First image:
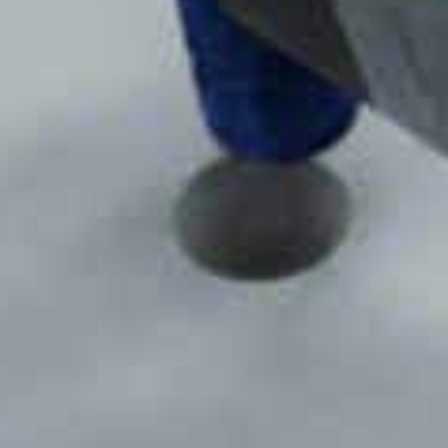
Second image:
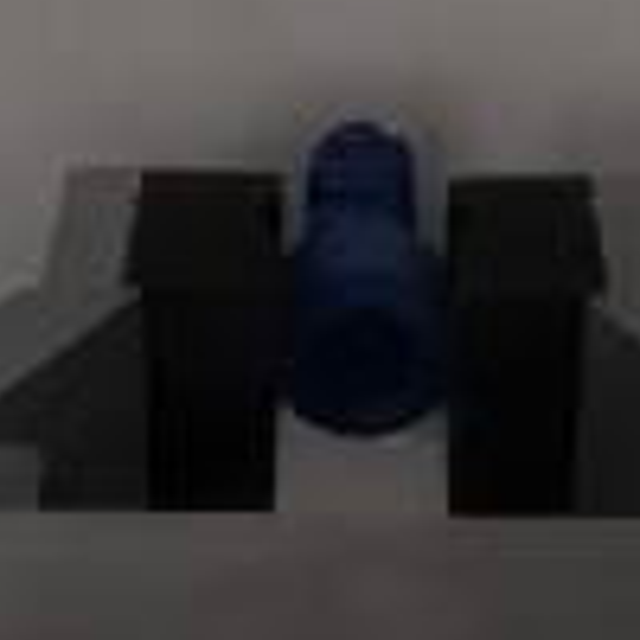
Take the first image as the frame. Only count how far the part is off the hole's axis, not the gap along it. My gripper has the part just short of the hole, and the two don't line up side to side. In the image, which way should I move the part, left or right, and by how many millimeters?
Left, 1.7 mm

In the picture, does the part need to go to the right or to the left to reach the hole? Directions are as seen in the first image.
It needs to go to the left.

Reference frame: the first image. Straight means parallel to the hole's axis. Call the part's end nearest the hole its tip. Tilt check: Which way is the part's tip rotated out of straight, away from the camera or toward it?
The tip is rotated 7° away from the camera.

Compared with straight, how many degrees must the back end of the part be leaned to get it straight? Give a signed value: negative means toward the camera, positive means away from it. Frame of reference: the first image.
+7°

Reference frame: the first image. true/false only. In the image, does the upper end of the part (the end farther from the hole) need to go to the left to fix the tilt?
false

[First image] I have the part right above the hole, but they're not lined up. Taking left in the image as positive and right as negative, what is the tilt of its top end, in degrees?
3°

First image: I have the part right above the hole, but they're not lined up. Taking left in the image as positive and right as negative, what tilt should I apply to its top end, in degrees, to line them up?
-3°

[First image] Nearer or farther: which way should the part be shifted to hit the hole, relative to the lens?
Nearer

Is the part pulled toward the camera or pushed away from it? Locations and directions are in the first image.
pushed

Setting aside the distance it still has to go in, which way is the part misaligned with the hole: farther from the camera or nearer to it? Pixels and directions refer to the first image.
Farther
